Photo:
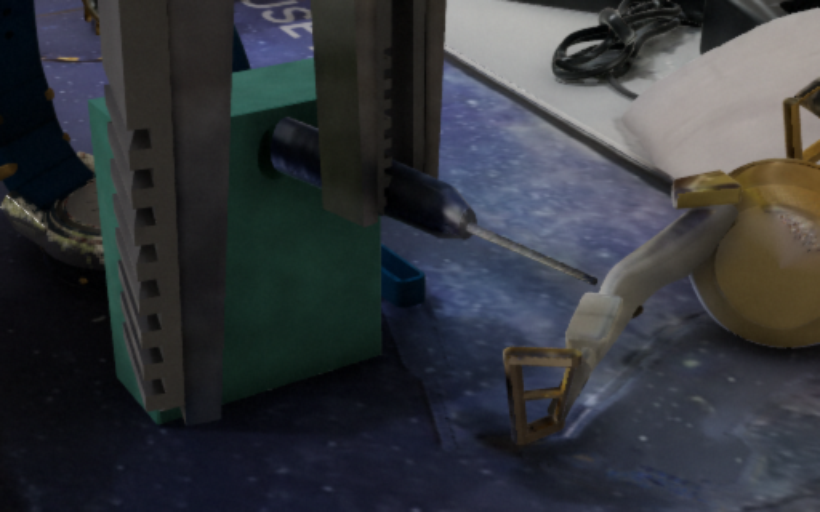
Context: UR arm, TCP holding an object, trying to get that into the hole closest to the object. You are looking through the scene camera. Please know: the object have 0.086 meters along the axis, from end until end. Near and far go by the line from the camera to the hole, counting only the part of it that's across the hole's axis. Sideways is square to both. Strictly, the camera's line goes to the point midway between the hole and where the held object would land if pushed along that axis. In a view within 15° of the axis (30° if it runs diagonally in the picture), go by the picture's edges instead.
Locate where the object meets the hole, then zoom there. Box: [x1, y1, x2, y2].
[180, 20, 410, 250]
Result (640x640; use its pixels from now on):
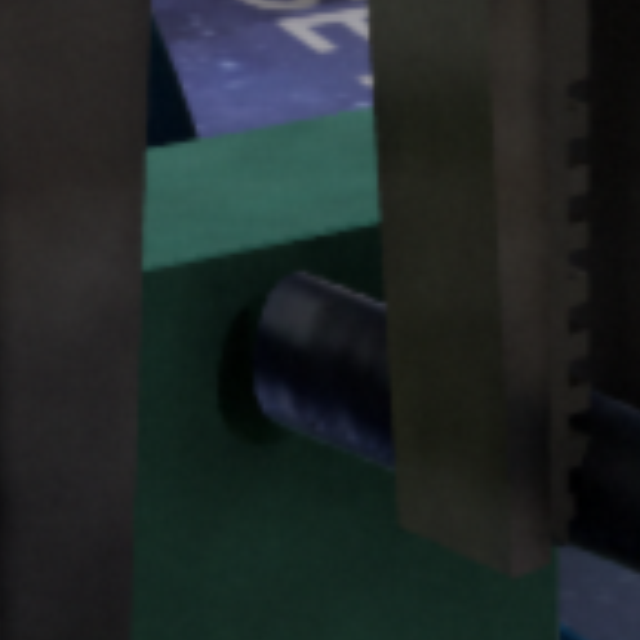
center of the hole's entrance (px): (268, 369)
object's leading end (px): (290, 346)
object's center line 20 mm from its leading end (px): (462, 418)
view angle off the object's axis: 43°
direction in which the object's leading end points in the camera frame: [-0.70, -0.32, 0.64]
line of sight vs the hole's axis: 34°
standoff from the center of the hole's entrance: 7.8 mm
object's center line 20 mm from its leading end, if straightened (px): (418, 432)
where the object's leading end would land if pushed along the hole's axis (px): (244, 315)

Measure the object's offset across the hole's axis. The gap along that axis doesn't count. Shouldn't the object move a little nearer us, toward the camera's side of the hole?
No

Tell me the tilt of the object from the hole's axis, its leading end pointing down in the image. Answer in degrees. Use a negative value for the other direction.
8

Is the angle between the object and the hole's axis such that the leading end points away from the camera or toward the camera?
toward

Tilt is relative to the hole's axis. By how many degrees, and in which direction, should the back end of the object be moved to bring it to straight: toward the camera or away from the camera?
9°, toward the camera
